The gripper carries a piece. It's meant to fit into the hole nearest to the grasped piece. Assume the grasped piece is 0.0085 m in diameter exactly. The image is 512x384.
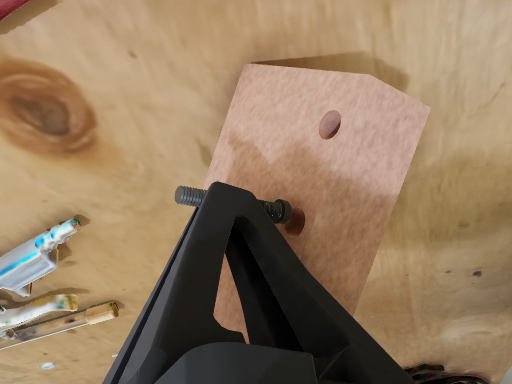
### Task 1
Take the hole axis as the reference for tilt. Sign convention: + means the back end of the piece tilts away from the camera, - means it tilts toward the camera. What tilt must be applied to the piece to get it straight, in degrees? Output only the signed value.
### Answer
-3
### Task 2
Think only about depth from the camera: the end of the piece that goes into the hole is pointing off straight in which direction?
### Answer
Toward the camera
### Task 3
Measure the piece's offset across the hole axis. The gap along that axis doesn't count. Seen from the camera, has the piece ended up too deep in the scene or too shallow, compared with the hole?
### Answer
Too deep
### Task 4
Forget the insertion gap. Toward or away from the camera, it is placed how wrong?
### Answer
Too far away from the camera
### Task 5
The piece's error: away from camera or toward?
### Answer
Away from the camera.
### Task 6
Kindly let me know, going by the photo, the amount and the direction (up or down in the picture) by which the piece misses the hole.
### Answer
Up, 2.4 mm
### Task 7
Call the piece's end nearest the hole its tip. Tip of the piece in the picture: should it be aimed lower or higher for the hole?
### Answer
lower
